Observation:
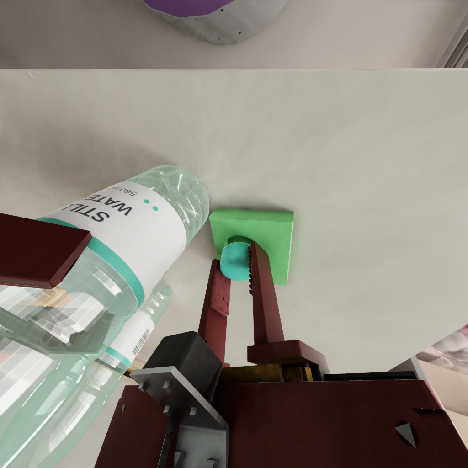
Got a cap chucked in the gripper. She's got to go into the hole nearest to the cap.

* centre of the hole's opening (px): (241, 250)
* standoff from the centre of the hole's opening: 6.8 mm
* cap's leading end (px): (239, 255)
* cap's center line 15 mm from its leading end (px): (238, 268)
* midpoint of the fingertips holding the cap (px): (239, 258)
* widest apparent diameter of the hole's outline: 37 px
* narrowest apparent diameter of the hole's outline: 27 px
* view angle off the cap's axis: 47 degrees
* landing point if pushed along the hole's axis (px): (241, 250)
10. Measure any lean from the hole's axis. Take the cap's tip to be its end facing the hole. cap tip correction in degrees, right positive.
11
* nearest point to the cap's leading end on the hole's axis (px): (239, 255)
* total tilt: 11 degrees
